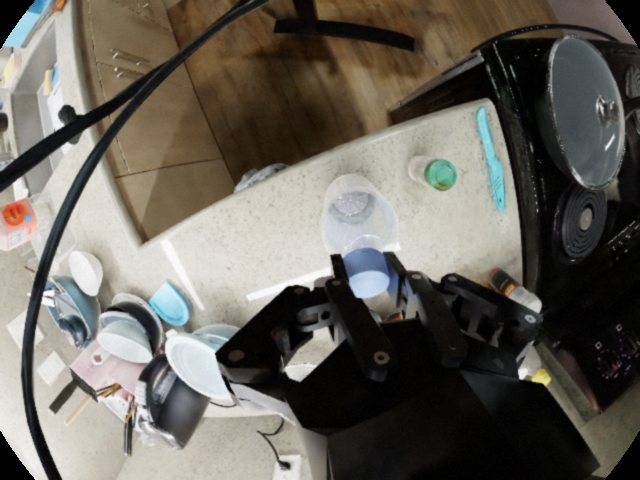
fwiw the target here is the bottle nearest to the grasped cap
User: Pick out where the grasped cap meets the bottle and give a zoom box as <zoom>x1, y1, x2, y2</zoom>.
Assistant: <zoom>320, 220, 420, 320</zoom>
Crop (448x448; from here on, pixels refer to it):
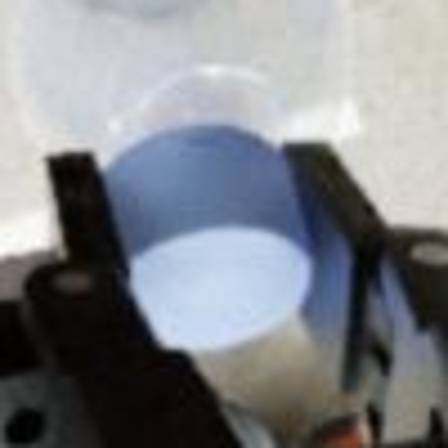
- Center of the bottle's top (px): (219, 184)
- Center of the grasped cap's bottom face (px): (191, 194)
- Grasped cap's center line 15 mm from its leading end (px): (207, 275)
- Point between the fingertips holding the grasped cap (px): (185, 206)
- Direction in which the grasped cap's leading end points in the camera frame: [-0.04, -0.69, 0.72]
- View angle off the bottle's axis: 25.7°
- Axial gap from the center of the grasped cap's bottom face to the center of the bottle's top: 14.9 mm
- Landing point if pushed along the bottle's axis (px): (182, 154)
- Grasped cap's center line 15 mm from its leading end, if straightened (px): (201, 241)
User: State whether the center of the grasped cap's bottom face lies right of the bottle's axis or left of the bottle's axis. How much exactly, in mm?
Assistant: Left, 4.6 mm
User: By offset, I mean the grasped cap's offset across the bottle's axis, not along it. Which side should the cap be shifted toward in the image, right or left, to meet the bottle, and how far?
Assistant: Right, 4.6 mm
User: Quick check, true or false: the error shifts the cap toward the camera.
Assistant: True
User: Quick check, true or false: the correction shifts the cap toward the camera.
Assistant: False
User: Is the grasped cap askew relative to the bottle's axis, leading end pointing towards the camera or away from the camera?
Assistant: Towards
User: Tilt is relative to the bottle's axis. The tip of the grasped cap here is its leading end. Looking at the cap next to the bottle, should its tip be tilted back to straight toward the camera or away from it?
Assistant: Its tip should be tilted back away from the camera.
